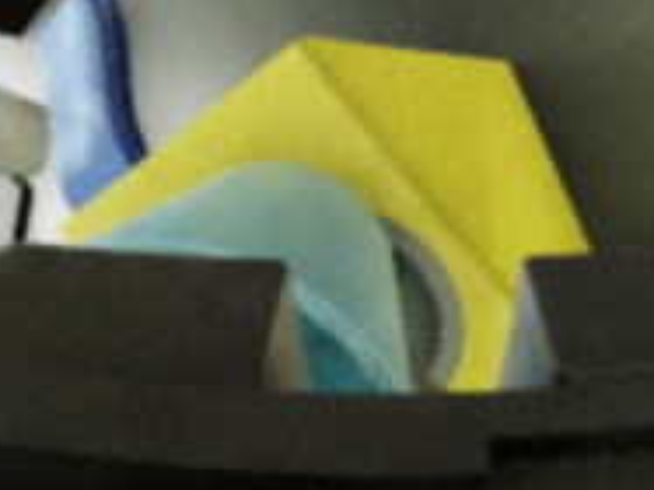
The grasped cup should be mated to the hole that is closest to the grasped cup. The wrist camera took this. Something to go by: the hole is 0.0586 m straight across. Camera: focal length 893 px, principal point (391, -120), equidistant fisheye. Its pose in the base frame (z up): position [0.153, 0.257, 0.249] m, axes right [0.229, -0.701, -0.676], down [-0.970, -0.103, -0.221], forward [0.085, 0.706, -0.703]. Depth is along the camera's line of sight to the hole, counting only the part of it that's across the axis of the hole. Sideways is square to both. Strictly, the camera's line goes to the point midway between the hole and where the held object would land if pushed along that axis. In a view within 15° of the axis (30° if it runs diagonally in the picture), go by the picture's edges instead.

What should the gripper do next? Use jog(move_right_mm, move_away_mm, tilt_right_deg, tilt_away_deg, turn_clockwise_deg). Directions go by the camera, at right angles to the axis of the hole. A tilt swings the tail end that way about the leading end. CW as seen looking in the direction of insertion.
jog(16.4, 14.4, 0, -6, 0)
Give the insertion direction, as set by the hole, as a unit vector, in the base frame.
[0.00, 0.65, -0.76]
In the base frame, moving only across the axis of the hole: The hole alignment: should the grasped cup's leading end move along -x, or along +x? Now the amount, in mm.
16.7 mm -x
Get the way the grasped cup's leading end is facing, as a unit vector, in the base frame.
[0.11, 0.64, -0.77]
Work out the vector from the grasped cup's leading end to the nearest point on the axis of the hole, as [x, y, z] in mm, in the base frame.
[-16.7, -10.6, -9.2]
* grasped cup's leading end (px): (282, 262)
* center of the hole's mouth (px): (325, 331)
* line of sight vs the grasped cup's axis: 27°
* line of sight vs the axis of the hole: 24°
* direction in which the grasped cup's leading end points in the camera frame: [0.10, 0.00, 1.00]
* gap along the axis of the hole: 3.0 mm
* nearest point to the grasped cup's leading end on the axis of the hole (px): (323, 335)
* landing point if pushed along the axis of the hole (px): (284, 258)
